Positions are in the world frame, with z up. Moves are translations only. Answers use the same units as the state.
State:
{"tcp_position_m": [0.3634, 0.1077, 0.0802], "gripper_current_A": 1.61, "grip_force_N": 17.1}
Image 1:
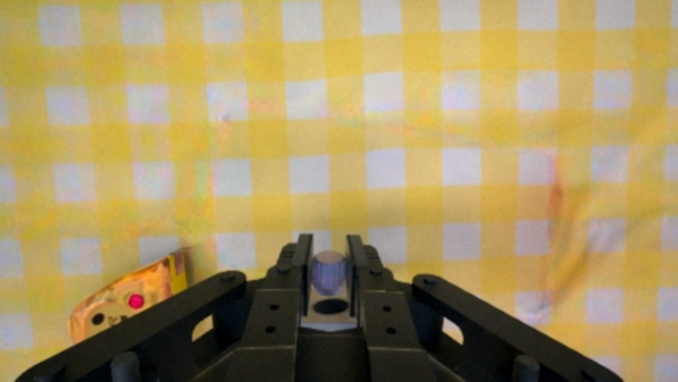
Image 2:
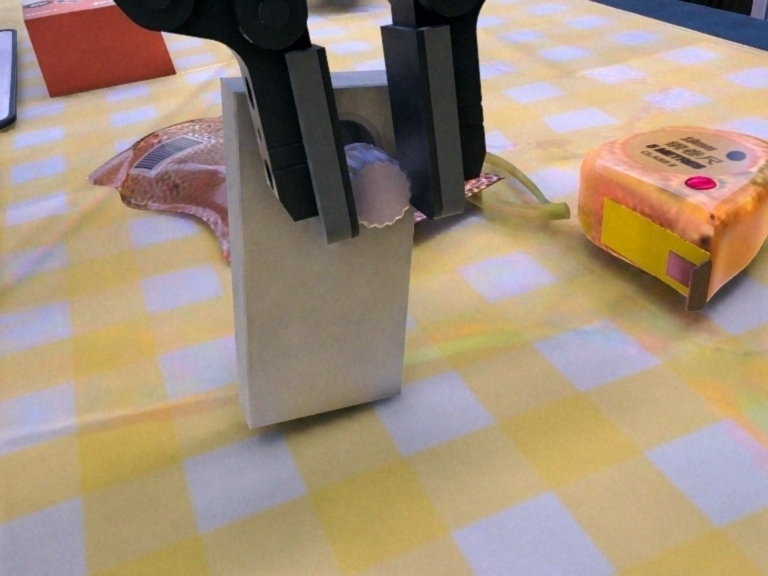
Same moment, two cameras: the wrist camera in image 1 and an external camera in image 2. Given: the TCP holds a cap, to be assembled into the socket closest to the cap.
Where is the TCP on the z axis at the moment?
0.0802
